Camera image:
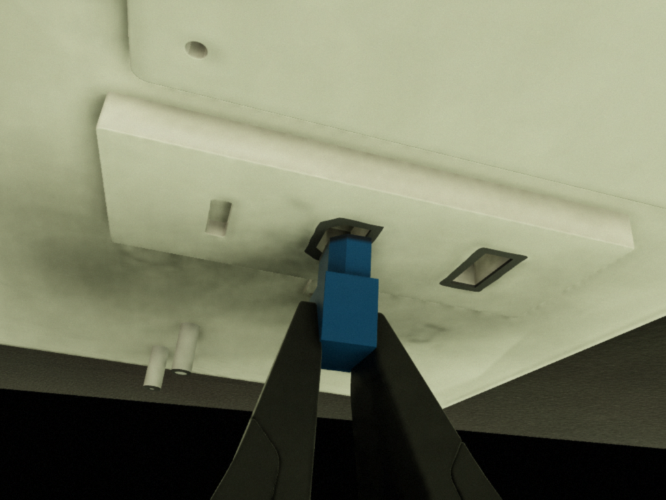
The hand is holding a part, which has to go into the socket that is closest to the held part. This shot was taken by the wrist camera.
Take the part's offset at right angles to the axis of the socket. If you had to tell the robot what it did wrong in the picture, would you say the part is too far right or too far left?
I'd say it's too far right.

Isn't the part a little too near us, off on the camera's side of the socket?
Yes

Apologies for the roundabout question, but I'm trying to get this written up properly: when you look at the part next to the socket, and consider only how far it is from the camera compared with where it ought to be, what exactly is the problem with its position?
It's too close to the camera

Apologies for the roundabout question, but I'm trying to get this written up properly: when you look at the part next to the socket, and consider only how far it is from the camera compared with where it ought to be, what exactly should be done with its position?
Move it farther from the camera
